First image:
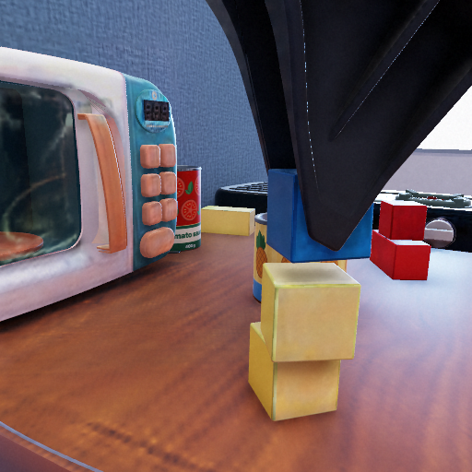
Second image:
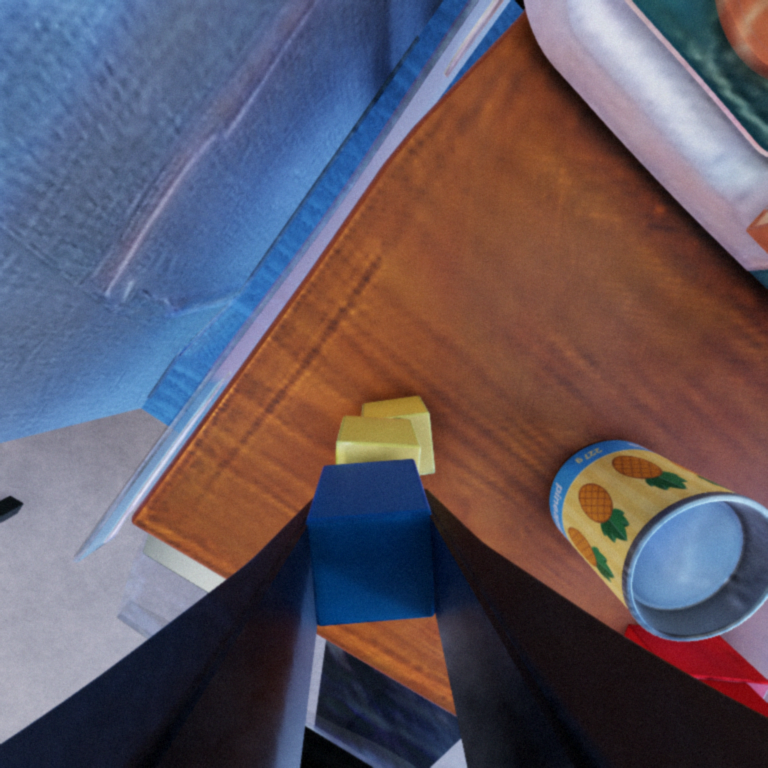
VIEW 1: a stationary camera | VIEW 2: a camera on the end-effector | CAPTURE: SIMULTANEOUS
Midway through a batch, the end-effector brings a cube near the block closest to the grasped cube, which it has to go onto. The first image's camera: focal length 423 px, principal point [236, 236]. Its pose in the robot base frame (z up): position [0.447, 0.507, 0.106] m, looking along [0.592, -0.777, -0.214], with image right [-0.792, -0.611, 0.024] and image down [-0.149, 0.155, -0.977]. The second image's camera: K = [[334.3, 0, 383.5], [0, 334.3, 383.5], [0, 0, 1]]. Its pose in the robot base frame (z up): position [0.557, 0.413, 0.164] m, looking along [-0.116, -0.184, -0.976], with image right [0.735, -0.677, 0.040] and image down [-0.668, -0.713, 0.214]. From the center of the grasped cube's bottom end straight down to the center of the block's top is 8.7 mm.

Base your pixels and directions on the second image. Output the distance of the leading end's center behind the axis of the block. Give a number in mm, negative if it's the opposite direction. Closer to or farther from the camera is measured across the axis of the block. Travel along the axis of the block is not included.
1.8
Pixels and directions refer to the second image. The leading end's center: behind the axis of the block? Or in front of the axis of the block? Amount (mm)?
behind, 1.8 mm
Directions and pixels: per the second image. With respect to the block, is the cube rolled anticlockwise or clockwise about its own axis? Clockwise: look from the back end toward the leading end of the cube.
anticlockwise
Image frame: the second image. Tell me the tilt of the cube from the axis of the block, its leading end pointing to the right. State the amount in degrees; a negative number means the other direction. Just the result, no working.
-0.2
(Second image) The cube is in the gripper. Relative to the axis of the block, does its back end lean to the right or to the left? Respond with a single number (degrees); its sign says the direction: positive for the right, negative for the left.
0.2
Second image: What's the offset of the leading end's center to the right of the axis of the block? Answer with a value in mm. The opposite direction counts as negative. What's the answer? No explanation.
-1.8
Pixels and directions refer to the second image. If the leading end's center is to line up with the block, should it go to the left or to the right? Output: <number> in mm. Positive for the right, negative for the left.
1.8
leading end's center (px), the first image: [315, 251]
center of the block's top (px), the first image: [307, 272]
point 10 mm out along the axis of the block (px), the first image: [309, 246]
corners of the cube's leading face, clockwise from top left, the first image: [265, 244], [334, 240], [372, 259], [291, 264]
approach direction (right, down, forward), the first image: [-0.02, 0.98, 0.21]
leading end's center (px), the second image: [372, 504]
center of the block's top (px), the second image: [377, 484]
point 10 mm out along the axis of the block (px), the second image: [377, 501]
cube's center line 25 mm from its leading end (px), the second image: [372, 559]
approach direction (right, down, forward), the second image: [-0.04, -0.21, 0.98]
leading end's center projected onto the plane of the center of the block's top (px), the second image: [371, 489]
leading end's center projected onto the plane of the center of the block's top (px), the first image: [313, 273]
